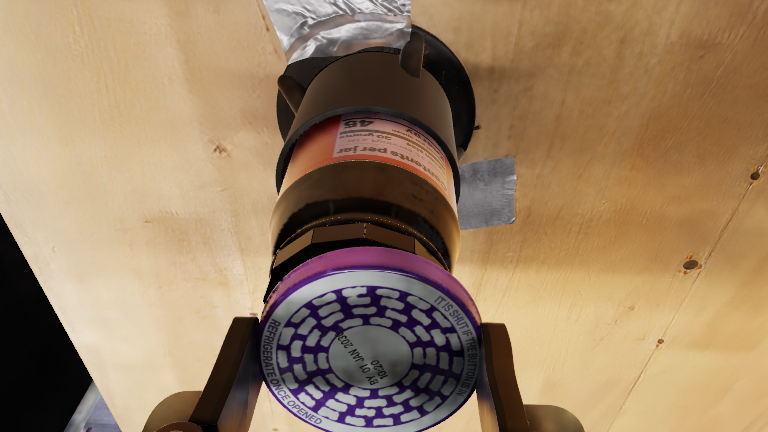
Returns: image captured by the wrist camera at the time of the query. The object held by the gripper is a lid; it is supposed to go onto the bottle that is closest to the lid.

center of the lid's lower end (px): (371, 341)
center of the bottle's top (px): (357, 309)
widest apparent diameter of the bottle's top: 186 px
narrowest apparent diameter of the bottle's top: 127 px
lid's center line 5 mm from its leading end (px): (370, 353)
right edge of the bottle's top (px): (450, 315)
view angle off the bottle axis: 48°
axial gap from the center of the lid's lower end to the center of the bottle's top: 13 mm
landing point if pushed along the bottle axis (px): (373, 309)
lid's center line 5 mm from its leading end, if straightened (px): (370, 355)
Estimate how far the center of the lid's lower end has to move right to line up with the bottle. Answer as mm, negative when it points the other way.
-5
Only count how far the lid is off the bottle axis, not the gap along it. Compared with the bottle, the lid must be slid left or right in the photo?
Left
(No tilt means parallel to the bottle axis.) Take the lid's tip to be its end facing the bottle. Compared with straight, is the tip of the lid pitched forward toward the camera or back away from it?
The tip is pitched back away from the camera.
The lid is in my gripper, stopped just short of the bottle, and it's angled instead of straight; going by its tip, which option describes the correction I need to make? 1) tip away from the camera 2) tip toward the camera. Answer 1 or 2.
2
